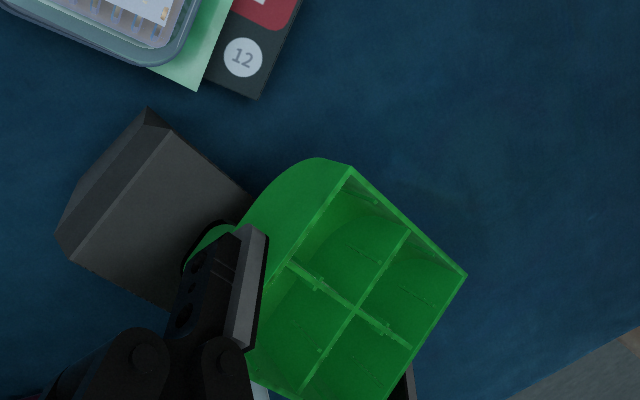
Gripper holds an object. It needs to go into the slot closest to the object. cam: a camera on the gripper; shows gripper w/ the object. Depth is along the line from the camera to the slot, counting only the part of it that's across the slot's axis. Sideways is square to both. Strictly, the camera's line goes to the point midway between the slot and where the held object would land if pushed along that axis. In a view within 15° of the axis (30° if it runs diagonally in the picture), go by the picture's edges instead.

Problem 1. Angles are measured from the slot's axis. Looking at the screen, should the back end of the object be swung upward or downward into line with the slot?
upward
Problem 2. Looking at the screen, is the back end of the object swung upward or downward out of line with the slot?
downward
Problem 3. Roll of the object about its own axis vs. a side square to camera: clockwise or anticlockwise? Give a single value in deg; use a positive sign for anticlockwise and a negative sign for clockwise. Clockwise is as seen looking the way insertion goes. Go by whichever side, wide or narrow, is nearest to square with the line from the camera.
13
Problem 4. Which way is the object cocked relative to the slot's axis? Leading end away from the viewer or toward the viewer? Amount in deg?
7 deg away
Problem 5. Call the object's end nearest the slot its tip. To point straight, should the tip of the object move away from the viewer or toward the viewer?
toward
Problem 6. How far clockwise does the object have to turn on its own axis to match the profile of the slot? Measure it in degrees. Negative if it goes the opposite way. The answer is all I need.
2
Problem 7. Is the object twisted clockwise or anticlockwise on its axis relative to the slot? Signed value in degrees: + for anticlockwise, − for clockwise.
2
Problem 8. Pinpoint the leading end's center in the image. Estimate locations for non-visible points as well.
x=255, y=282
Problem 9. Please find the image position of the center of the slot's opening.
x=249, y=279
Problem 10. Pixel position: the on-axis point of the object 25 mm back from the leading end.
x=279, y=308
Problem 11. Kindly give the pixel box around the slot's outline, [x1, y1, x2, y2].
[180, 219, 306, 331]
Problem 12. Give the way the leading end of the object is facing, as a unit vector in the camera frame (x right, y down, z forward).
[-0.46, -0.21, 0.86]
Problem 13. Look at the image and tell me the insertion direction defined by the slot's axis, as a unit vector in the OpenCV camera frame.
[-0.60, -0.18, 0.78]
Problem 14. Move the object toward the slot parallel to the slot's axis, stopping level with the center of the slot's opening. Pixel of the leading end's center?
x=249, y=278
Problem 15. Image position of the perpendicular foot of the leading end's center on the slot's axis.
x=255, y=283
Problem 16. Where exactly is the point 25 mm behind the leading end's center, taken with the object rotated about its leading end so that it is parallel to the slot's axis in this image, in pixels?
x=289, y=305
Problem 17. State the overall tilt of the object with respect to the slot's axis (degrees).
9
